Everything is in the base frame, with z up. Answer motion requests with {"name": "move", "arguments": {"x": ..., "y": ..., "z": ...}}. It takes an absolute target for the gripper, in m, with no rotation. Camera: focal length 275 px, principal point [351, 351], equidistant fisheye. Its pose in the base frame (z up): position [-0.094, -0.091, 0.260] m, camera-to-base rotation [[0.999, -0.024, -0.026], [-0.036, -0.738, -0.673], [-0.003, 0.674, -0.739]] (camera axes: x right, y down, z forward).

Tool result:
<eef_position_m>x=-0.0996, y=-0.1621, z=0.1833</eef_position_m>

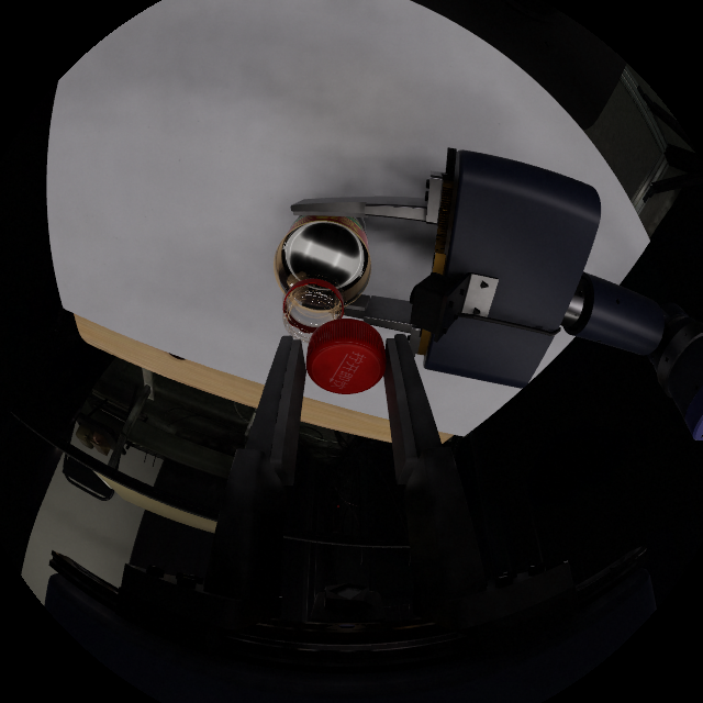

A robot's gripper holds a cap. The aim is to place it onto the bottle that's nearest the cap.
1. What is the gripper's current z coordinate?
0.1833 m
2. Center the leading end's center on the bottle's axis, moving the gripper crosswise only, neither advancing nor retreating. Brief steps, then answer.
Now at x=-0.0996, y=-0.1621, z=0.1833
Move by x=-0.0168, y=-0.0014, z=0.0000
x: -0.0996 - 0.0168 = -0.1164
y: -0.1621 - 0.0014 = -0.1635
z: 0.1833 + 0.0000 = 0.1833
Answer: {"name": "move", "arguments": {"x": -0.1164, "y": -0.1635, "z": 0.1833}}
